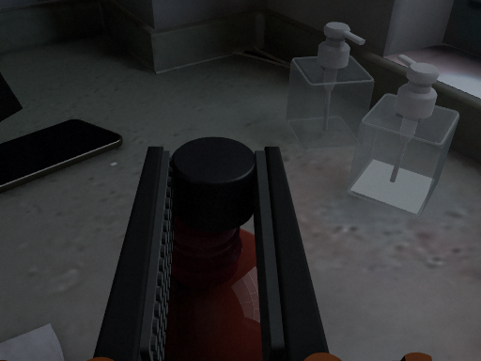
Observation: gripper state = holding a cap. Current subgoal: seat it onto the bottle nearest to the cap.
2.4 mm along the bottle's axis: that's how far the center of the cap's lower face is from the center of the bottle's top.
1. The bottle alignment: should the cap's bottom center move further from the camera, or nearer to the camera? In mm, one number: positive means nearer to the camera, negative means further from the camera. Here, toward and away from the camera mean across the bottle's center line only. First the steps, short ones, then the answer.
Bottom at (214, 205), bottle at (202, 215)
Gap along the axis ≈ 2.4 mm
Pushed straight on, it lands at (214, 211)
Its miss has a component of 3.6 px further from the camera
Scale that way ≈ 2.01 px/mm
Offset = 3.6 / 2.01 = 1.8 mm
Answer: 1.8
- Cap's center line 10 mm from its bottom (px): (214, 180)
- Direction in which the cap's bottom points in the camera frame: [-0.03, 0.81, 0.59]
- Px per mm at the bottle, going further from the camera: 2.0
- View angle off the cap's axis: 51 degrees
